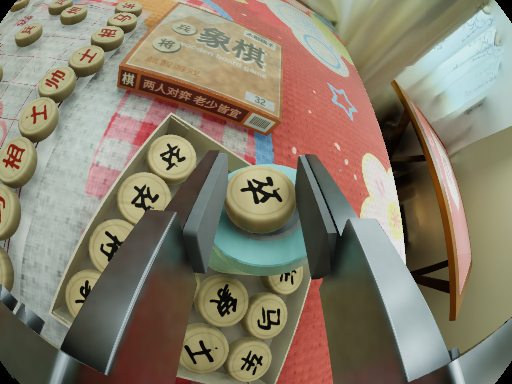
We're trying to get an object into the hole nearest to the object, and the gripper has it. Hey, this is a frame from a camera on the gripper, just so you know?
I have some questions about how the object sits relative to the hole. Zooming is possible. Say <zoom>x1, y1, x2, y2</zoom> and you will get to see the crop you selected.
<zoom>210, 140, 350, 280</zoom>
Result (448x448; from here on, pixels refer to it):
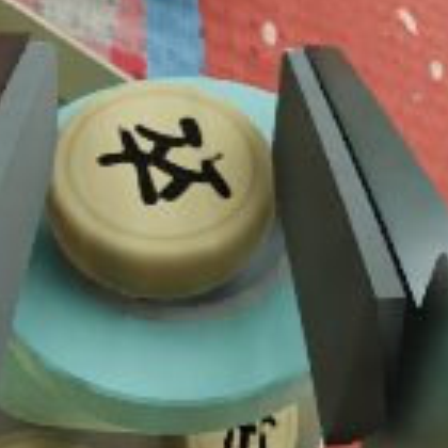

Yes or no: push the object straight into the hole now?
No. Tilt the object's tail end 4 degrees to the left and 4 degrees away from the viewer, pivoting on its leading end. Move the object 2.8 mm to the right and 1.7 mm away from the viewer. Then guide it straight in.
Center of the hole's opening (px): (180, 208)
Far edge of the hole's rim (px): (177, 128)
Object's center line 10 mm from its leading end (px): (162, 163)
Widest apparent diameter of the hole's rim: 228 px
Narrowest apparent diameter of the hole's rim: 176 px
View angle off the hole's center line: 39 degrees
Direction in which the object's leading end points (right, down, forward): [-0.02, 0.63, 0.78]
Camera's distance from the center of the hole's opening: 9.0 cm
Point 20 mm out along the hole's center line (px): (179, 94)
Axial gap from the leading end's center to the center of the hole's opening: 1.5 mm
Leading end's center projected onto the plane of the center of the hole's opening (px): (159, 218)
